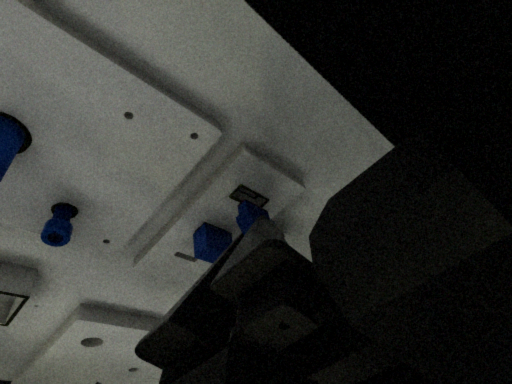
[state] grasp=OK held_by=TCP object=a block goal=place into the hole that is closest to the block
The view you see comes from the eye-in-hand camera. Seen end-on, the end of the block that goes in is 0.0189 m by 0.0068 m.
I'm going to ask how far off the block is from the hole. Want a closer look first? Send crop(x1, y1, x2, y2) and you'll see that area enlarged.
crop(210, 140, 310, 240)
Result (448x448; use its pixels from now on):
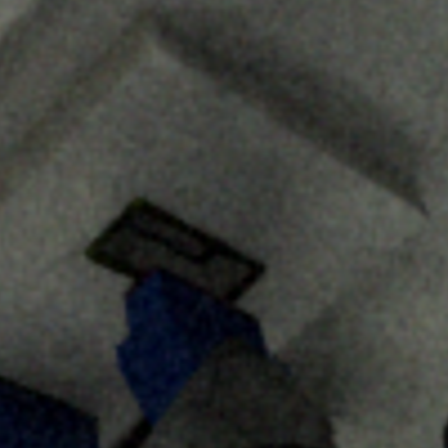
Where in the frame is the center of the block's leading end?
(191,306)
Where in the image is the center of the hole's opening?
(178,261)
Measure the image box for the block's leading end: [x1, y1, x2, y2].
[121, 263, 258, 346]
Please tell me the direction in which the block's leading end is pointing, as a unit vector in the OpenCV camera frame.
[-0.18, -0.68, 0.71]
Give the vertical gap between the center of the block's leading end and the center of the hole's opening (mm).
6
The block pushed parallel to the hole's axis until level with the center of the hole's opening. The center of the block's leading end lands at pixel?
(183,274)
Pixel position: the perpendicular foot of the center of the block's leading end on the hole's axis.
(186,293)
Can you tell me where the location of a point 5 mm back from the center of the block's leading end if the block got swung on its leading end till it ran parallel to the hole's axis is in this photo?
(198,334)
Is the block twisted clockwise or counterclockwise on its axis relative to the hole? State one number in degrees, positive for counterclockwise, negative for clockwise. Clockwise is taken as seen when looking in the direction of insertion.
-0.8
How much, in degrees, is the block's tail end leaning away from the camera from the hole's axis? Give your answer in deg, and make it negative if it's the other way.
0.5
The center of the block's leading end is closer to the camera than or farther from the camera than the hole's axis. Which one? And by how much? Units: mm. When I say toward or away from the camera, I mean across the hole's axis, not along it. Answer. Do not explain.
3 mm farther
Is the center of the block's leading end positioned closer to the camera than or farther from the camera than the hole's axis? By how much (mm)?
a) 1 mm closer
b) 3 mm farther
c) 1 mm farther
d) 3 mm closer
b
